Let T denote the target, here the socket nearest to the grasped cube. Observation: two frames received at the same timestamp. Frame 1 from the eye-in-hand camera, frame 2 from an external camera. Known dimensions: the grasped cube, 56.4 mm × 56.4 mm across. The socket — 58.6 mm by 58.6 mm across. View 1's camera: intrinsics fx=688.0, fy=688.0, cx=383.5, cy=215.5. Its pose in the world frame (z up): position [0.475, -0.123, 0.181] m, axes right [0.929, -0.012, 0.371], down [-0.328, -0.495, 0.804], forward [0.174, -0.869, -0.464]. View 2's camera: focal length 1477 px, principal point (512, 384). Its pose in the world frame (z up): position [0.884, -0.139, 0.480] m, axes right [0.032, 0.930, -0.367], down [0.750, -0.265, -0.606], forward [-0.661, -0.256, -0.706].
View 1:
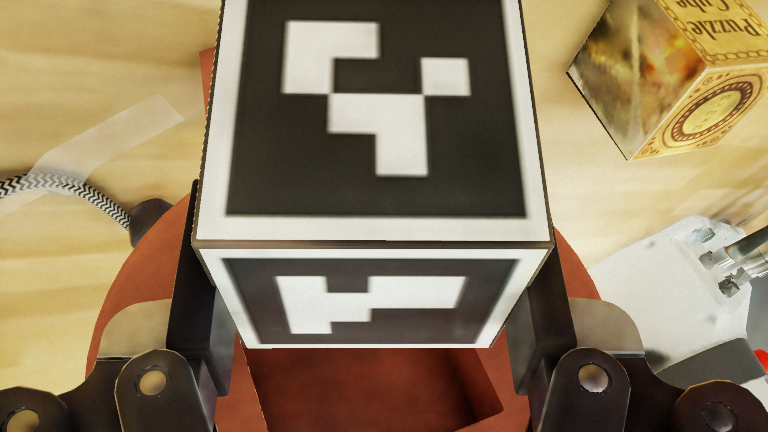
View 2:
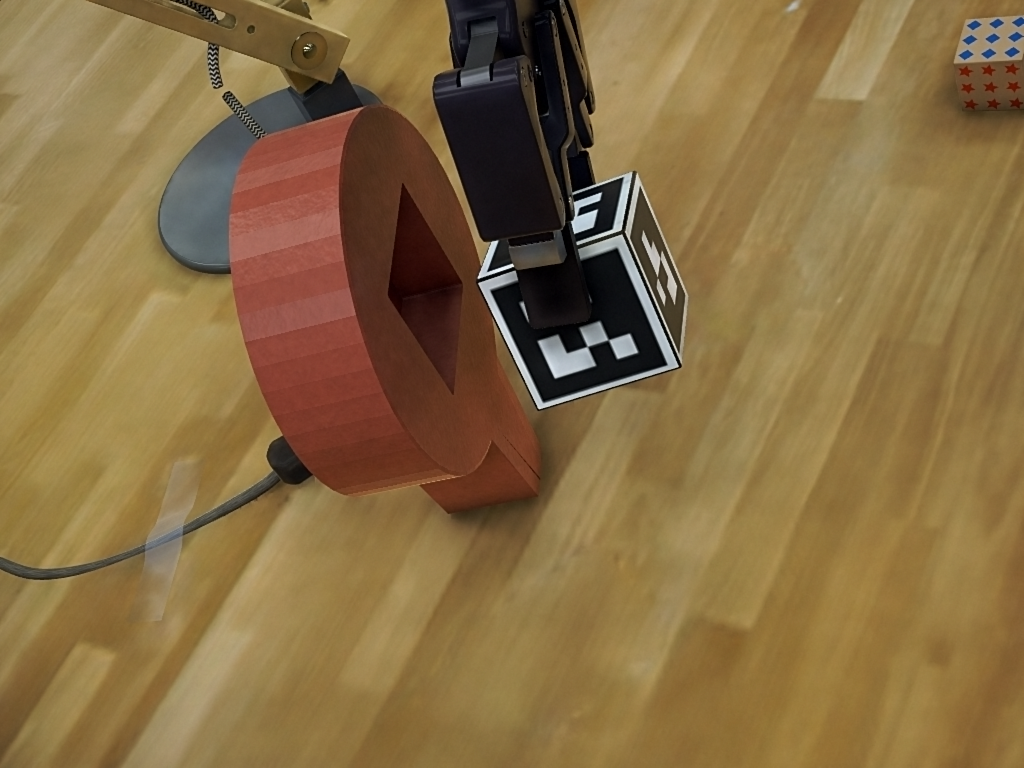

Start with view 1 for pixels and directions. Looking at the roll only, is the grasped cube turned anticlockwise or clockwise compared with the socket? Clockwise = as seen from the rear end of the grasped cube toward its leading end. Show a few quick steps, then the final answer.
Across its leading end, its midline runs from (252, 235) to (483, 236)
Matched to the socket, that would run from (257, 274) to (472, 200)
So it's rolled about 21° clockwise
Answer: Clockwise

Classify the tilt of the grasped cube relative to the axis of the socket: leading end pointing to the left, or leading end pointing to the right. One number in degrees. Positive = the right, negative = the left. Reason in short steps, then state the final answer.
Leading end at (368, 236)
50 mm back along its center line: (372, 117)
If it were straight, that would be at (379, 101)
The difference has a component of 5.3 px to the left
At about 5.51 px/mm, that's 5.3 / 5.51 = 1.0 mm
Its rear end leans asin(1.0 / 50) = 1° that way, so its leading end points to the right
Answer: 1

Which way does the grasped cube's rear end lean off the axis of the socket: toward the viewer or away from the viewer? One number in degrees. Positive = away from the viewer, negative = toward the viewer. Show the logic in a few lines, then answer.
If it were straight, the grasped cube would be seen about 30° from end-on
It's seen about 25° from end-on
Its rear end leans 30 - 25 = 5° toward the viewer, so its leading end points away from the viewer
Answer: -5

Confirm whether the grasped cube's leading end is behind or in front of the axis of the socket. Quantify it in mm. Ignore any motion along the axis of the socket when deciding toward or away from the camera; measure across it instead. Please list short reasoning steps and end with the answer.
View 1: leading end at (368, 236), socket at (359, 348)
View 2: leading end at (517, 312), socket at (428, 289)
Let g be the gap along the axis, d the offset away from view 1's camera, and s the offset to the right in view 1
s ≈ -0.2 mm
In view 1 it looks 26.9 mm out along the axis: 0.35 g + 0.94 d = 26.9
In view 2 it looks 30.4 mm out along the axis: 0.94 g + 0.11 d - 0.33 s = 30.4
Solving: g = 30.2 mm, d = 17.4 mm
Answer: 17.4 mm behind

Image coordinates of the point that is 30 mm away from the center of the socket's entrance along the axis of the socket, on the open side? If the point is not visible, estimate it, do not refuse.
(363, 302)

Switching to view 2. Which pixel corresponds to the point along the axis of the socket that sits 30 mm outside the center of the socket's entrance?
(501, 271)

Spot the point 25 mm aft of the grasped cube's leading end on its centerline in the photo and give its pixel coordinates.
(579, 292)

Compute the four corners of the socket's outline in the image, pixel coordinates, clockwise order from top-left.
(402, 181), (463, 283), (453, 396), (387, 295)

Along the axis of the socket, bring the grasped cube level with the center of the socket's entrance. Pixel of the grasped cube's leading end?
(443, 330)

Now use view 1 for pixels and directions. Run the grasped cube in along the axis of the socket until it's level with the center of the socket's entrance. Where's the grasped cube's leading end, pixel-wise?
(364, 289)

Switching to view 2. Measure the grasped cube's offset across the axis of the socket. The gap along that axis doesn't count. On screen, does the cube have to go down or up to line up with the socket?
Up
